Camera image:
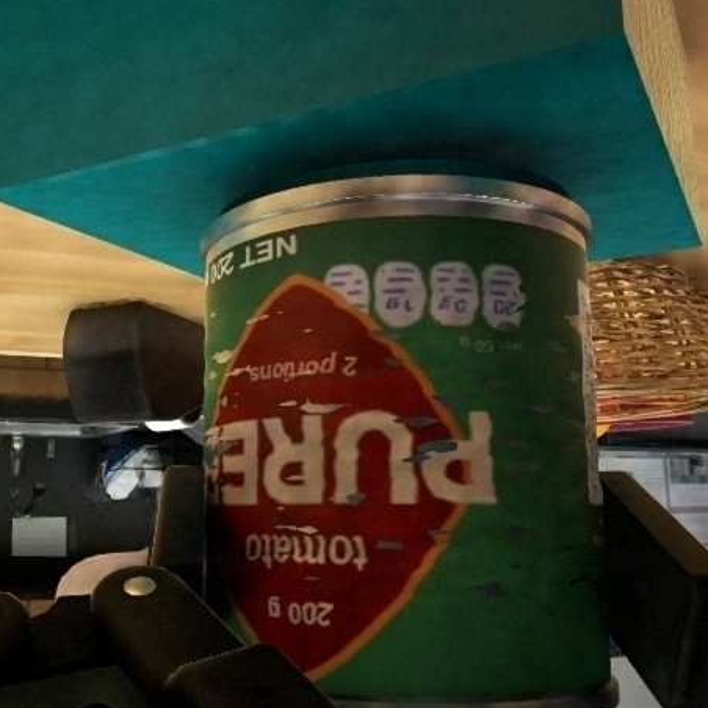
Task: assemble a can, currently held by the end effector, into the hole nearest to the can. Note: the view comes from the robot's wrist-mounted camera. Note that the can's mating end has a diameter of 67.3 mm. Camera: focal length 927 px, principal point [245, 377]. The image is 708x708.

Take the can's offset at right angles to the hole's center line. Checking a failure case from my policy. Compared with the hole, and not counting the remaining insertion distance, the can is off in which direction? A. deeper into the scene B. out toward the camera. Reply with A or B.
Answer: B

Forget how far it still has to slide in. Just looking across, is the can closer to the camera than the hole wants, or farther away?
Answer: closer
